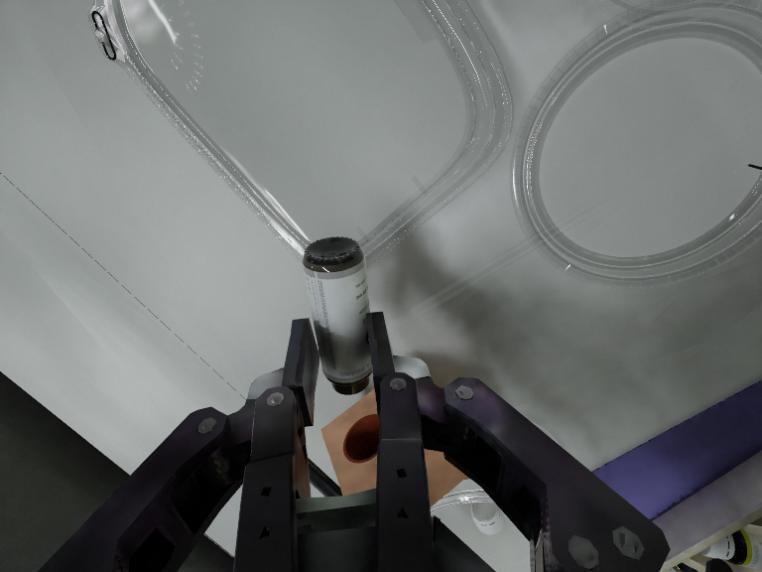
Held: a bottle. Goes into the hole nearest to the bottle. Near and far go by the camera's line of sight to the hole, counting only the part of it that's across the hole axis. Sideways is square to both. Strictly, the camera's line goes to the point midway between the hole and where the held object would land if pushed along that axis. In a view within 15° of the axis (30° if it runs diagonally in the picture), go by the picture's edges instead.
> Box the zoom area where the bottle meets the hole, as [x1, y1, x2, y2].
[150, 170, 480, 500]
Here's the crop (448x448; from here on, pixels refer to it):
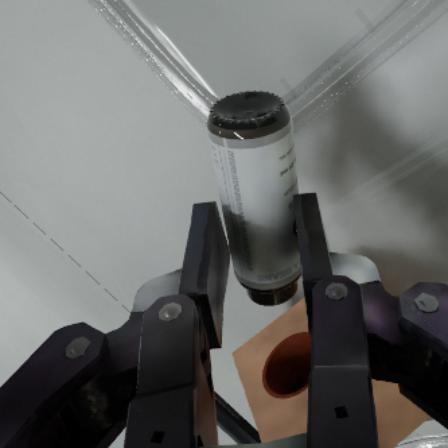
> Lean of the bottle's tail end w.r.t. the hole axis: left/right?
right
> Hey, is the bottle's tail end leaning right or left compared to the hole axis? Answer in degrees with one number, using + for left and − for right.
-21
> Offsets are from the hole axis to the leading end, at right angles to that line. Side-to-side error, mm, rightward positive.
12 mm
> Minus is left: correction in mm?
-12 mm
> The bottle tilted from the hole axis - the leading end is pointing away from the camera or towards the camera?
away
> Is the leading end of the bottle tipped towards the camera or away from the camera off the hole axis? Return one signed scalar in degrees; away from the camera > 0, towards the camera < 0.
14
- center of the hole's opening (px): (293, 363)
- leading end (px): (272, 285)
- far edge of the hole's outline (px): (279, 346)
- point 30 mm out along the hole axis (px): (252, 316)
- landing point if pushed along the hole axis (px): (322, 348)
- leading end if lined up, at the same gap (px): (240, 302)
